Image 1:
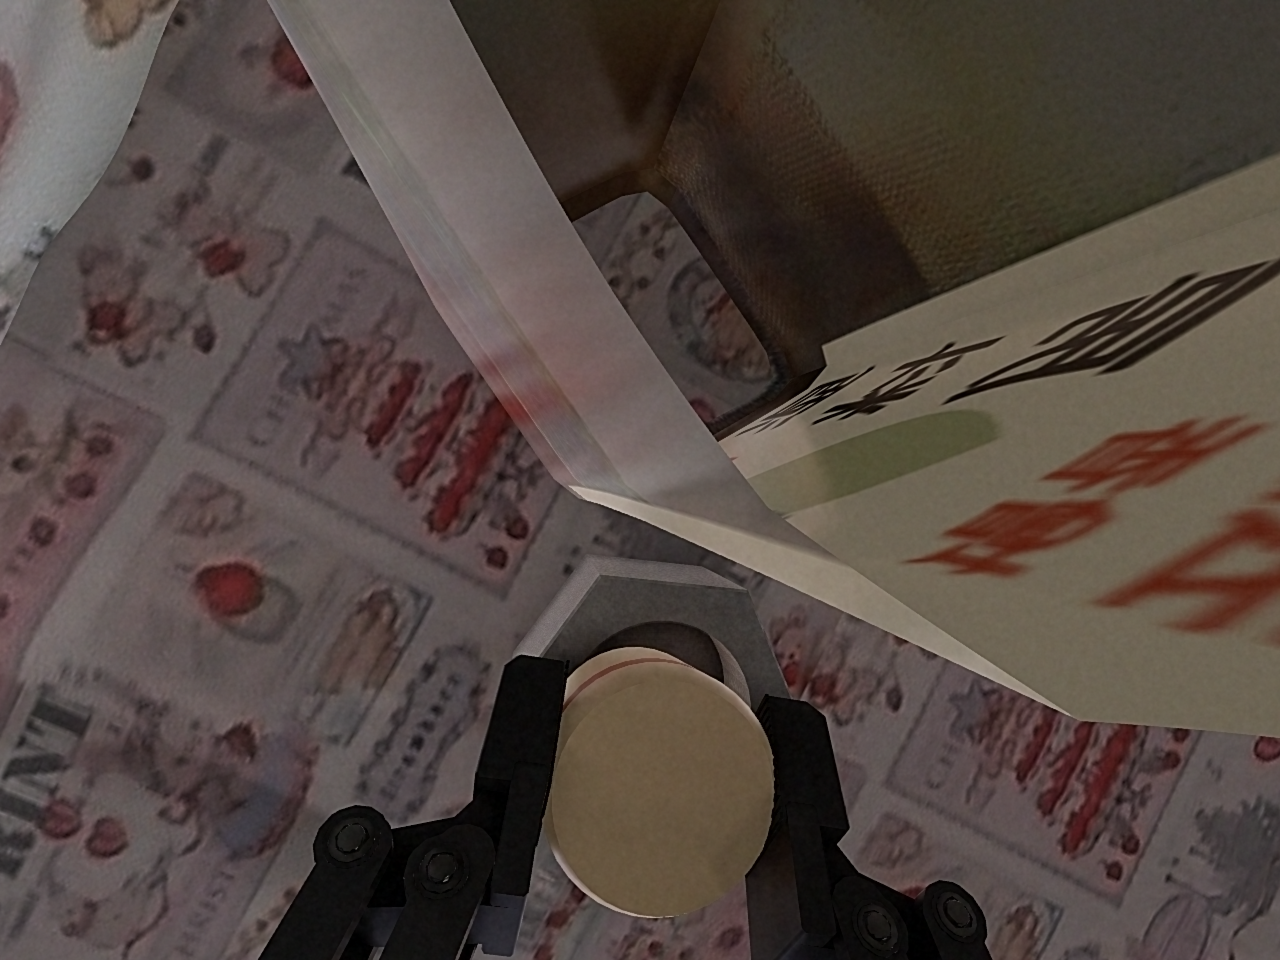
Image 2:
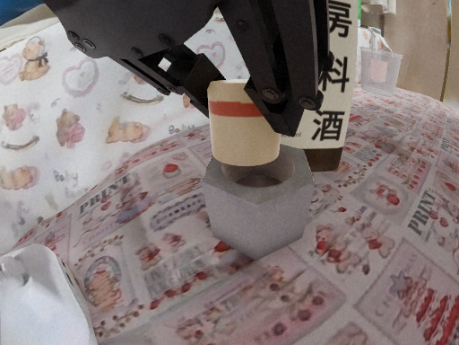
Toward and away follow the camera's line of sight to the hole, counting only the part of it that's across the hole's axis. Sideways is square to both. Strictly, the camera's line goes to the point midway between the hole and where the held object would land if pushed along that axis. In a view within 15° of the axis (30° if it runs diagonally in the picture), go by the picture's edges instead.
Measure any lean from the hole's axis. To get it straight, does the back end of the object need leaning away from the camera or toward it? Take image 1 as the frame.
Away from the camera

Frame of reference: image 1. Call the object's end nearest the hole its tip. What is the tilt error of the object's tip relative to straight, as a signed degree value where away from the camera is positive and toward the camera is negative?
+7°

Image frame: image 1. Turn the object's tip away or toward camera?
toward

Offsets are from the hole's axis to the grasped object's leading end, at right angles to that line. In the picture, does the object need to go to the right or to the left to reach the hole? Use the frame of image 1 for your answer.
It needs to go to the right.

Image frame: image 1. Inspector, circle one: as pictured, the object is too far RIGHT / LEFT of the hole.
Left

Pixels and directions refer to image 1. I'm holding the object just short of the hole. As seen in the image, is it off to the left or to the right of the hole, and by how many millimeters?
To the left, 5.6 mm
